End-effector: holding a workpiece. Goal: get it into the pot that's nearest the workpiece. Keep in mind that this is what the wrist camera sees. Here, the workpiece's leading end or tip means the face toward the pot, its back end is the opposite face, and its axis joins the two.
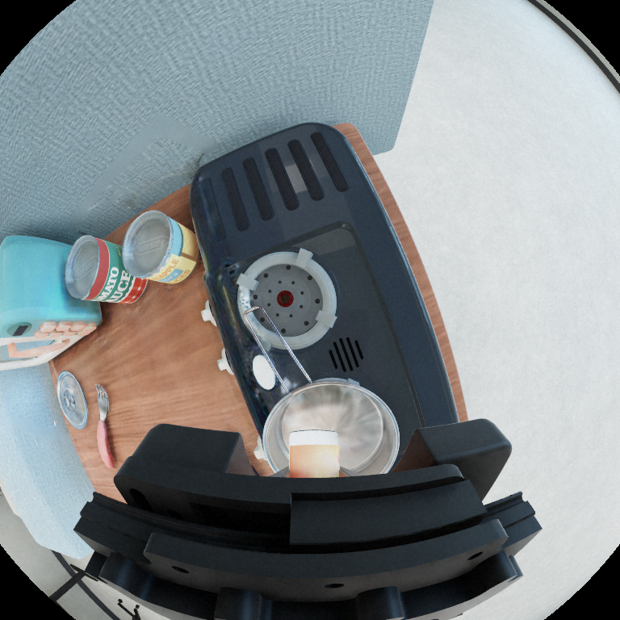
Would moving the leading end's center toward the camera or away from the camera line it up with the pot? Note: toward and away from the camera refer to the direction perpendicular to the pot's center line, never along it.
toward

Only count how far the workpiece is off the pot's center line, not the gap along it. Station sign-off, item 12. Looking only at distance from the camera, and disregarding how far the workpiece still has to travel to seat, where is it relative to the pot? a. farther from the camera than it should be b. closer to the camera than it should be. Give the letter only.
a

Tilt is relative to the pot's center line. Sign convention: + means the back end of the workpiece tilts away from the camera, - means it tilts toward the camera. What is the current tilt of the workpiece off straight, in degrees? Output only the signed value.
+10.4

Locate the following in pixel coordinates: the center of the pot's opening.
(331, 447)

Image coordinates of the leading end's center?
(313, 464)

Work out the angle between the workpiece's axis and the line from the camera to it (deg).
42.4 degrees

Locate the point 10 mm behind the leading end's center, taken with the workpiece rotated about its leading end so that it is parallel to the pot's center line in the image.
(311, 473)

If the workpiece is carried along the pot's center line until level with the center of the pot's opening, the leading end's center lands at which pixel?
(316, 447)
